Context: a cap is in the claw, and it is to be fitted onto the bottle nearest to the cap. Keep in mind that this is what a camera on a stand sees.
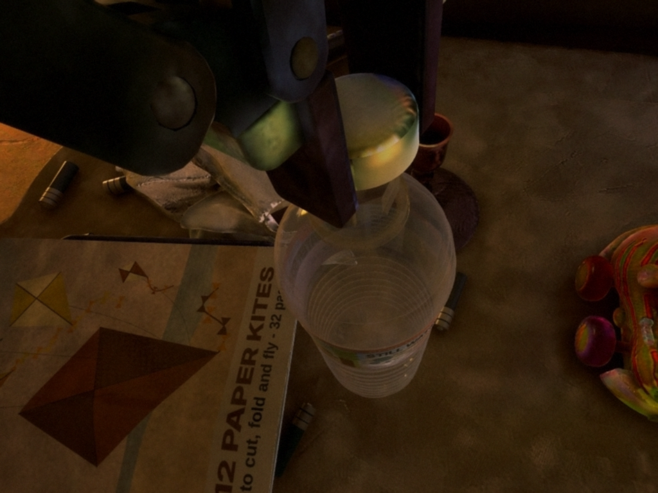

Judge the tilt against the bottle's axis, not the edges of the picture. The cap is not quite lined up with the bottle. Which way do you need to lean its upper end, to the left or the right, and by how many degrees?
To the right, 3°
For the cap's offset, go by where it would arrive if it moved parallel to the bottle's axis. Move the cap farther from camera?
No
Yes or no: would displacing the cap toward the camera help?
Yes
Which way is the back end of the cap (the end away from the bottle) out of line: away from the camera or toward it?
Away from the camera
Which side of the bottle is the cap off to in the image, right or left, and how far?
Right, 2.0 mm
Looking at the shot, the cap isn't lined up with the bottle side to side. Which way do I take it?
Left
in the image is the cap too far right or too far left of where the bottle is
too far right
